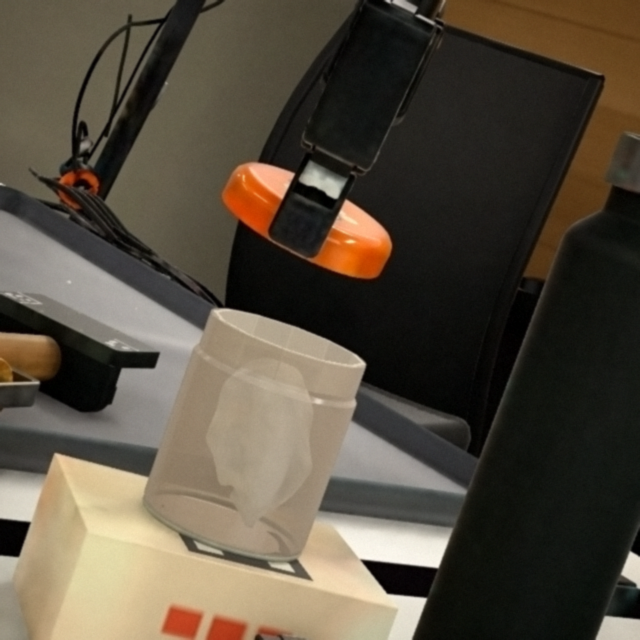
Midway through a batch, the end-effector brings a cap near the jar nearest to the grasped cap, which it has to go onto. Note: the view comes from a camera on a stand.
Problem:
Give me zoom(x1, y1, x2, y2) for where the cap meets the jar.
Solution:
zoom(90, 120, 410, 440)
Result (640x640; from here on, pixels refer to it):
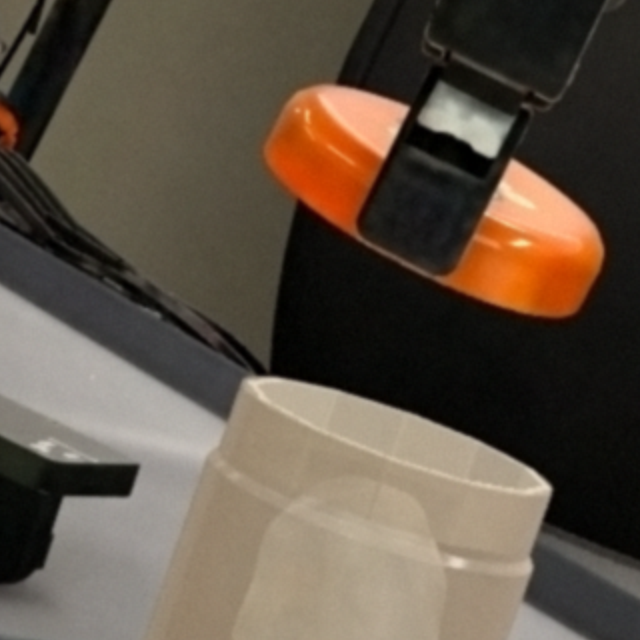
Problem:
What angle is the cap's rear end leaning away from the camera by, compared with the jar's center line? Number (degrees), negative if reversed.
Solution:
-7
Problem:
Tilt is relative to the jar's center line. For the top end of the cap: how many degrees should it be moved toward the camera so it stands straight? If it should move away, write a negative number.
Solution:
-7°
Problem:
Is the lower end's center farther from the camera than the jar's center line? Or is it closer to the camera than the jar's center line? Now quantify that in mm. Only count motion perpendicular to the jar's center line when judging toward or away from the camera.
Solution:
Unclear from this view: somewhere between 1 mm closer and 10 mm farther. A closer look or another angle would help.
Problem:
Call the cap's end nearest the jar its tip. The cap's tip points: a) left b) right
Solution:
a
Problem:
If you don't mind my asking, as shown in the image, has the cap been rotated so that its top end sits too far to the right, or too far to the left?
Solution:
Its top end sits 8° too far to the right.
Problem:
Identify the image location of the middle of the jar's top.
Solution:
(399, 434)
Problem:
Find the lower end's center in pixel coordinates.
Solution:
(421, 228)
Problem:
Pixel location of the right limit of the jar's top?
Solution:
(550, 487)
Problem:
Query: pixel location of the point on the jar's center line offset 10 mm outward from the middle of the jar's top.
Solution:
(415, 388)
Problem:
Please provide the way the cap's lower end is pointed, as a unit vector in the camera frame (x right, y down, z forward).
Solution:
[-0.45, 0.85, 0.26]
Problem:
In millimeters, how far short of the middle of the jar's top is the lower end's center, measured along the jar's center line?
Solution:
41 mm
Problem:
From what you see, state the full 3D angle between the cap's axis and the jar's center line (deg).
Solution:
11
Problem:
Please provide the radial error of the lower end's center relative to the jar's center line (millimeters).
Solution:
12
